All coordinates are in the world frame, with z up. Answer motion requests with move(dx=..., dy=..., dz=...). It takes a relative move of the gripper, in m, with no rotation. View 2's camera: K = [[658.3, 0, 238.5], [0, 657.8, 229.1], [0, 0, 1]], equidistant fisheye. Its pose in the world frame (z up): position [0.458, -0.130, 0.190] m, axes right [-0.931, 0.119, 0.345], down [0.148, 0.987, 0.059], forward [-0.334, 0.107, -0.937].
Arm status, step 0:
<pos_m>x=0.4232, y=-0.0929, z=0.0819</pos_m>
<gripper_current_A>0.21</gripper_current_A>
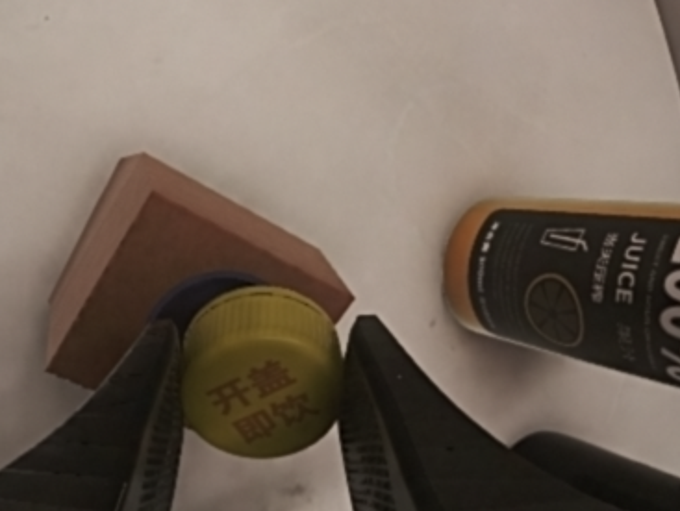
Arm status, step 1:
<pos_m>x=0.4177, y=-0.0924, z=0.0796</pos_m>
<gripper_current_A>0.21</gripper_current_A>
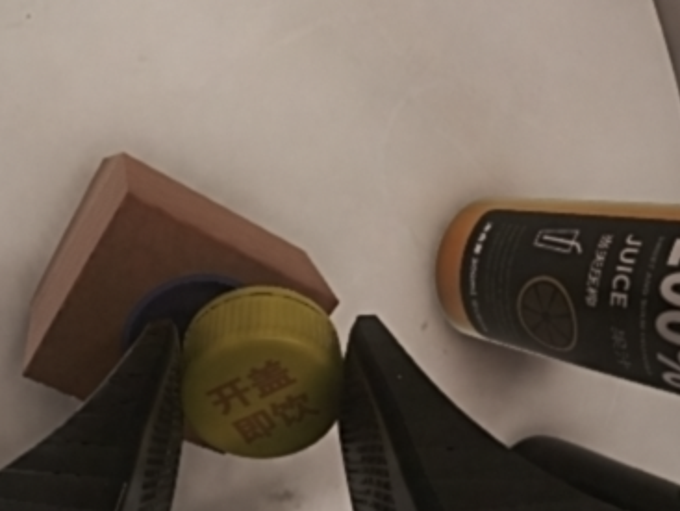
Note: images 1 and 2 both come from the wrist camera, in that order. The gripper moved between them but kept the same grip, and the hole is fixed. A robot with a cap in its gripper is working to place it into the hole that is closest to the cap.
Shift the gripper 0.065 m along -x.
move(dx=-0.0650, dy=0.0000, dz=0.0000)
